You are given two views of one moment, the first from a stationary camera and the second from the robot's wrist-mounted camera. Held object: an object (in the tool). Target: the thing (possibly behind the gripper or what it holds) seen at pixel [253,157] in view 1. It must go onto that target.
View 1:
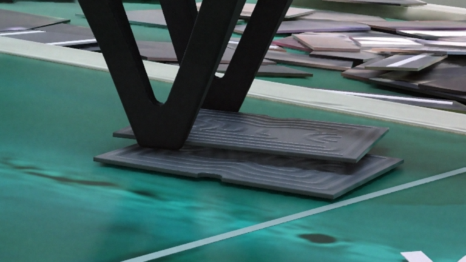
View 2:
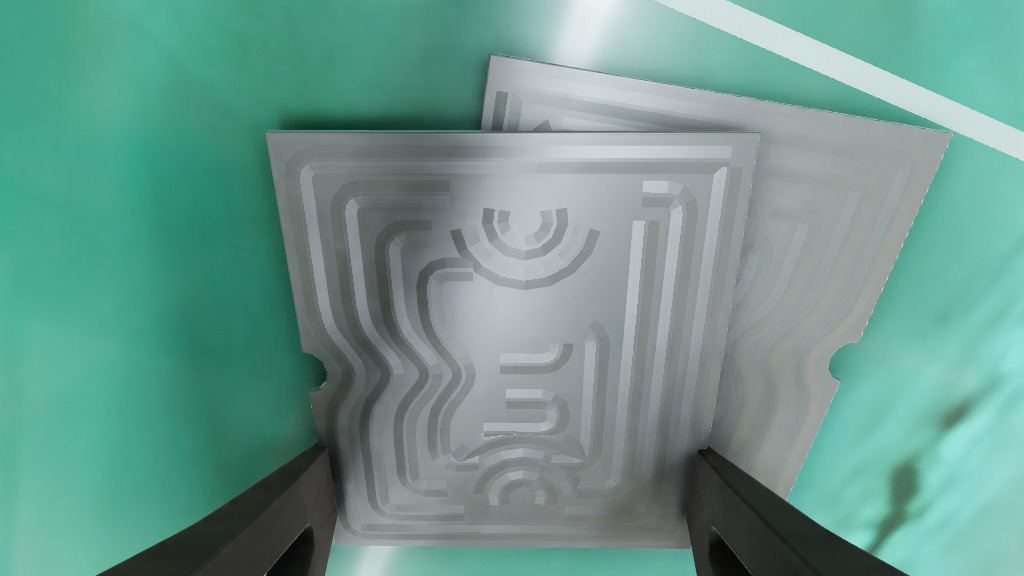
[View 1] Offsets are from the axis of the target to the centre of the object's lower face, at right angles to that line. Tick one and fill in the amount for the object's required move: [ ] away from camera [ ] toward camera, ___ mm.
Toward camera, 25 mm

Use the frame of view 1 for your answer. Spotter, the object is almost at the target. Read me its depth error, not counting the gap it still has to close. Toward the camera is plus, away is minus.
-25 mm
